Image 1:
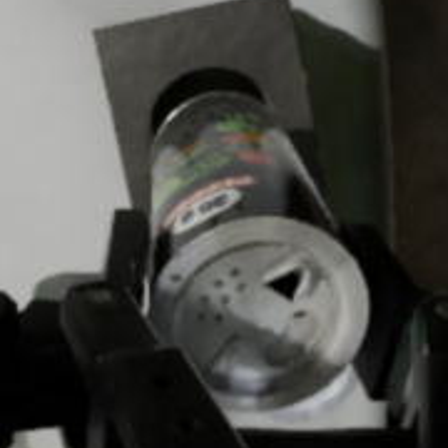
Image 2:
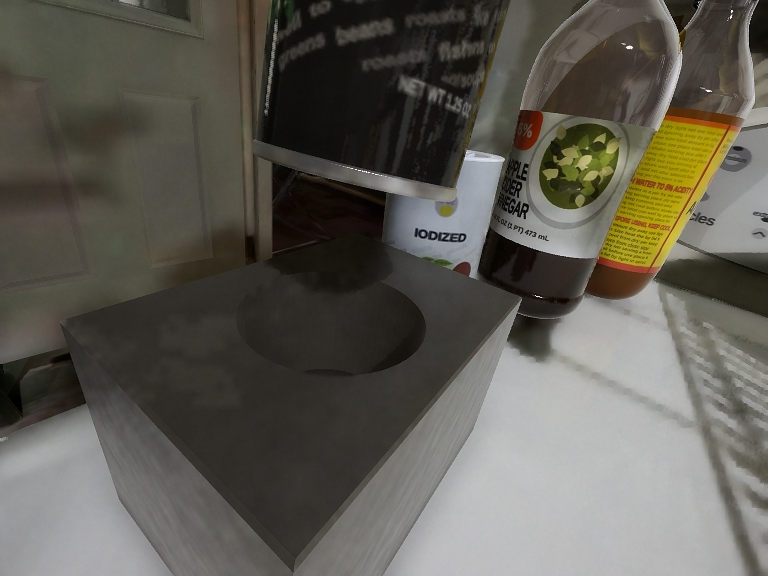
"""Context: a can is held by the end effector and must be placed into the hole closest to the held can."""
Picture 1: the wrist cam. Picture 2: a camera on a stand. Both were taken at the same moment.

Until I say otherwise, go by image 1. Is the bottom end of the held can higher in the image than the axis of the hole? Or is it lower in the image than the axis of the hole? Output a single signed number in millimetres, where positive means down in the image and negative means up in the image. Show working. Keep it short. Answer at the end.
Leading end at (221, 160), hole at (213, 134)
Gap along the axis ≈ 30.9 mm
Pushed straight in, it lands at (217, 143)
Its miss has a component of 9.7 px down in the image
Scale that way ≈ 3.06 px/mm
Offset = 9.7 / 3.06 = 3.2 mm
=> 3.2
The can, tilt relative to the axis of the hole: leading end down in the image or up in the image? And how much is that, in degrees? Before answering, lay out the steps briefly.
Leading end at (221, 160)
50 mm back along its center line: (238, 229)
If it were straight, that would be at (231, 198)
The difference has a component of 32.2 px down in the image
At about 4.34 px/mm, that's 32.2 / 4.34 = 7.4 mm
Its back end leans asin(7.4 / 50) = 9° that way, so its leading end points up in the image
=> 9° up
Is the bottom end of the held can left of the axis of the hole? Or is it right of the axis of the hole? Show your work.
Leading end at (221, 160), hole at (213, 134)
Gap along the axis ≈ 30.9 mm
Pushed straight in, it lands at (217, 143)
Its miss has a component of 3.4 px right
Scale that way ≈ 3.08 px/mm
Offset = 3.4 / 3.08 = 1.1 mm
=> right
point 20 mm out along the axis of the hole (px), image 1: (216, 143)
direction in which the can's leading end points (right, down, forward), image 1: [0.10, -0.27, 0.96]
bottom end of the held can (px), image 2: (357, 176)
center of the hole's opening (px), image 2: (335, 312)
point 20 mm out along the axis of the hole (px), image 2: (342, 231)
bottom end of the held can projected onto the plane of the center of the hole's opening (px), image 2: (343, 306)
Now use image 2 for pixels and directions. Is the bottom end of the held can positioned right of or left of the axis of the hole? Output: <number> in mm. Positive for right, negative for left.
1.8
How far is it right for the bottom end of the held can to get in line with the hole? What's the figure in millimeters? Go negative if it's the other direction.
-1.8
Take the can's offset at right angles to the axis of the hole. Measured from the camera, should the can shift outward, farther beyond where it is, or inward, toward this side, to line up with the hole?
Inward
